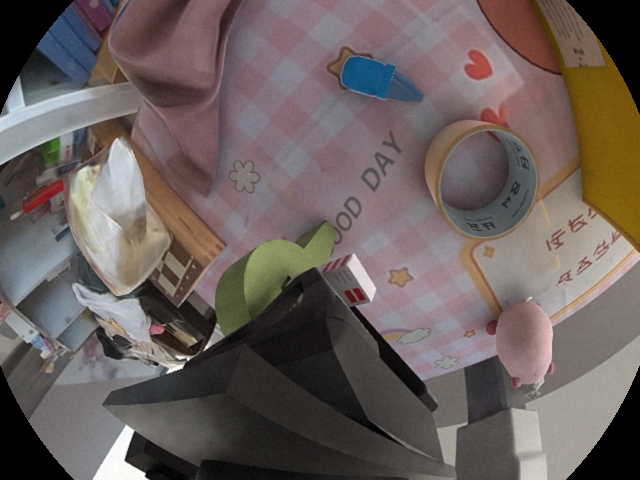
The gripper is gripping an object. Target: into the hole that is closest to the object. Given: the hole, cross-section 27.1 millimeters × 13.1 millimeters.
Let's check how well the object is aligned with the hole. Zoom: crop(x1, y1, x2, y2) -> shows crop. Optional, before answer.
crop(250, 210, 400, 360)
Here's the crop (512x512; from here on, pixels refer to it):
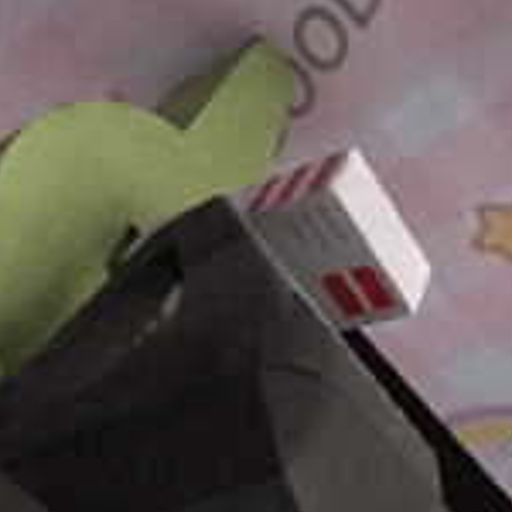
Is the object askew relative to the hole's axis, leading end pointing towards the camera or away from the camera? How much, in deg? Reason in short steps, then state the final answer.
If it were straight, the object would be seen about 50° from end-on
It's seen about 44° from end-on
Its tail end leans 50 - 44 = 6° towards the camera, so its leading end points away from the camera
=> away, 6°
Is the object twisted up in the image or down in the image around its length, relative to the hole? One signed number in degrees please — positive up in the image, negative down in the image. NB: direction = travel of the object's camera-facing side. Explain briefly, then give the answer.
Across its leading end, its midline runs from [135, 238] to [213, 339]
Matched to the hole, that would run from [131, 242] to [215, 335]
So it's rolled about 6° up in the image
=> +6
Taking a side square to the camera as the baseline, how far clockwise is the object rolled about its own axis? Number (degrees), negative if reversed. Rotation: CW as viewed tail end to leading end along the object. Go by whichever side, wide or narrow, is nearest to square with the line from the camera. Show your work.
Across its leading end, its midline runs from [135, 238] to [213, 339]
Square to the camera, that would run from [157, 225] to [192, 356]
So it's rolled about 30° counterclockwise
=> -30
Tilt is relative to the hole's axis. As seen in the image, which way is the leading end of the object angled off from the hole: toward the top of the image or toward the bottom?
top
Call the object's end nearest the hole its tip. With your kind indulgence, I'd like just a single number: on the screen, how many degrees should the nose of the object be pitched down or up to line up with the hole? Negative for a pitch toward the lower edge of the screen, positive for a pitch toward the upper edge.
-5°
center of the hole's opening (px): [165, 294]
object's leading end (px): [174, 290]
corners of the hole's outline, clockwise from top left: [130, 221], [220, 317], [201, 366], [103, 268]
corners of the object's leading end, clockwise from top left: [150, 220], [225, 320], [199, 359], [119, 256]
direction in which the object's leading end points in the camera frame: [-0.73, 0.33, 0.60]
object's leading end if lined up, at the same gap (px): [176, 290]
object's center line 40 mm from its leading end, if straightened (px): [357, 213]
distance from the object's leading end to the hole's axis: 0.4 mm
